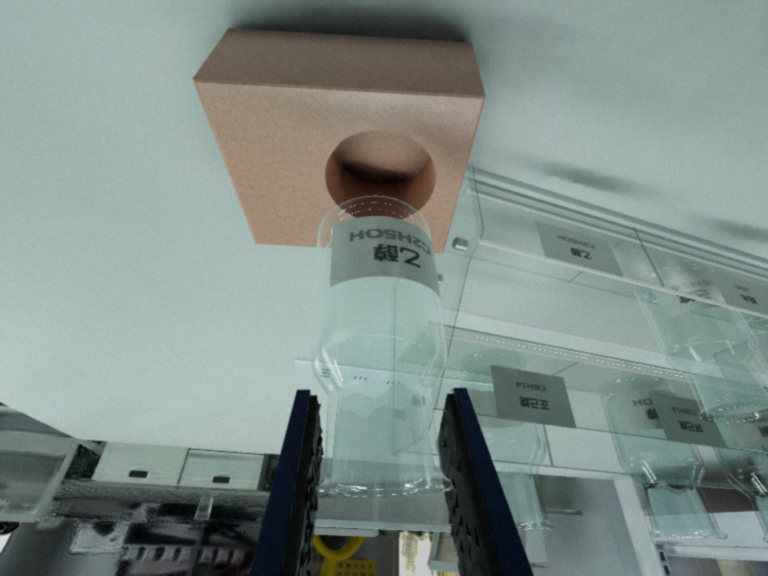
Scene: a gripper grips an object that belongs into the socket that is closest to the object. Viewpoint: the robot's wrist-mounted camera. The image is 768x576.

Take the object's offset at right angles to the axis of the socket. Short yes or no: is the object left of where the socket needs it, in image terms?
Yes
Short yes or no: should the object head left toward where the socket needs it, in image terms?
No
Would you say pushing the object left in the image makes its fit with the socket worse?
Yes
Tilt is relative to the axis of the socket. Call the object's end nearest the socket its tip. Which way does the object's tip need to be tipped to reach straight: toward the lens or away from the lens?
Away from the lens, by 3°.
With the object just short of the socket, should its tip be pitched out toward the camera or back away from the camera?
Back away from the camera
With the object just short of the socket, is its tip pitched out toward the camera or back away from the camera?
Out toward the camera
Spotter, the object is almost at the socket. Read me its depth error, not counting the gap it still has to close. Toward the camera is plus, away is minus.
-10 mm
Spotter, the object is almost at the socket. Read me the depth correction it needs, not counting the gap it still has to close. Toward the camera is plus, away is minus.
+10 mm
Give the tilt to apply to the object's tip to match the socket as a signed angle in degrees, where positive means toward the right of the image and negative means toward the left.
+5°
